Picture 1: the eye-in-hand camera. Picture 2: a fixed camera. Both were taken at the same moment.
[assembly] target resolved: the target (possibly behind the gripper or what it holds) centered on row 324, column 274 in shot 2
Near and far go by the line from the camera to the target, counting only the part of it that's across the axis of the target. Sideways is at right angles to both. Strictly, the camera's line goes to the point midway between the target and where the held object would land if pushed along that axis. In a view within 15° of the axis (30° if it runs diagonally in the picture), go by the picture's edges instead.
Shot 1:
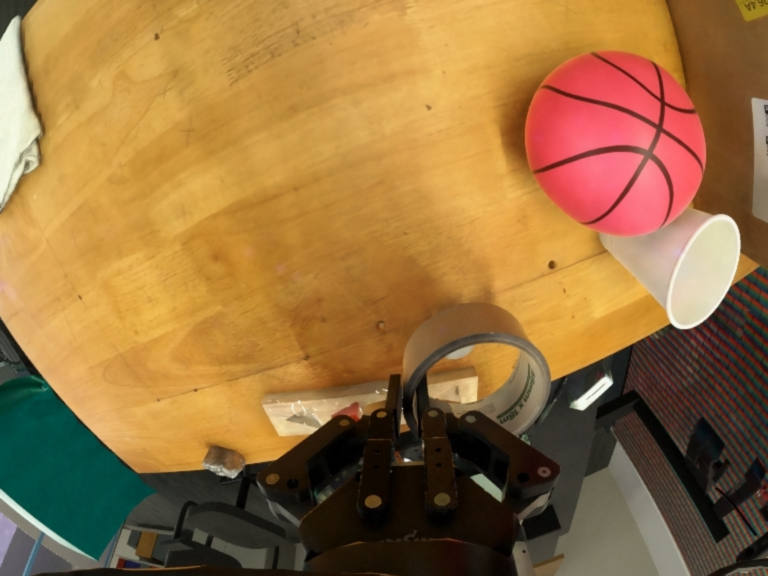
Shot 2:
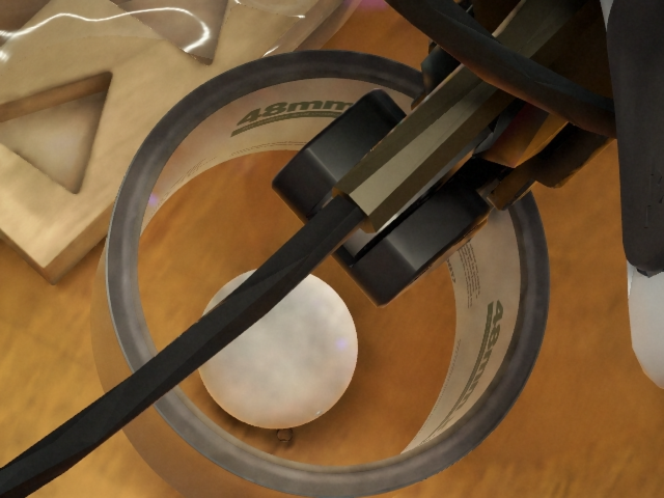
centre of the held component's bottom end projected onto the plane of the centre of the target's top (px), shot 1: (460, 342)
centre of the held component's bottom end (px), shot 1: (467, 361)
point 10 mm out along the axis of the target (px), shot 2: (273, 311)
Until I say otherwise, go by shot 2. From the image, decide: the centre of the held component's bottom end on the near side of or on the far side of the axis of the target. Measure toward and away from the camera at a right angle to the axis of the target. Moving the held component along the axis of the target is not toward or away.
near side
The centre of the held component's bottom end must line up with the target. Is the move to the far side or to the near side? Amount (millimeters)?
far side, 5.7 mm
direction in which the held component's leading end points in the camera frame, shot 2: [-0.19, 0.26, 0.95]
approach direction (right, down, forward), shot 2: [0.00, 0.33, 0.94]
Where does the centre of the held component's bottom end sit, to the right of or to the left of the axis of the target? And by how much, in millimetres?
right, 3.0 mm
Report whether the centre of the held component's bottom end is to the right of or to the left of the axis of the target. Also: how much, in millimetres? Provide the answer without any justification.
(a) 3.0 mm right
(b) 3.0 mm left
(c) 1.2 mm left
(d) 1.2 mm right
a
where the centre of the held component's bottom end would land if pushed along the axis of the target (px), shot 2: (289, 346)
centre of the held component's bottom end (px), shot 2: (287, 319)
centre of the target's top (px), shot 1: (458, 349)
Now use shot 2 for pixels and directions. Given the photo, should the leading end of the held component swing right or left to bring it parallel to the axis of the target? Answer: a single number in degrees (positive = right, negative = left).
+10
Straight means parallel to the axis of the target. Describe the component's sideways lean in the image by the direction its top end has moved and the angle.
Right, 10°
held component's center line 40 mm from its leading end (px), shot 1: (478, 394)
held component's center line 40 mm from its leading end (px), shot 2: (319, 275)
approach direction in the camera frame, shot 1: [-0.05, -0.48, 0.88]
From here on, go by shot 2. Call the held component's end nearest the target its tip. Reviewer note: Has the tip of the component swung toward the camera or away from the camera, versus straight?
The tip has swung 5° away from the camera.
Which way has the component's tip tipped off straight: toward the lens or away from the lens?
Away from the lens, by 5°.
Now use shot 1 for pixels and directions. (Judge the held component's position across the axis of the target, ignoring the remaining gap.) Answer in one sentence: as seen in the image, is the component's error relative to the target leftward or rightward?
Its error is rightward.
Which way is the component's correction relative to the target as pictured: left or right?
Left
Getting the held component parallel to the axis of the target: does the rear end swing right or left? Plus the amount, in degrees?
right, 1°
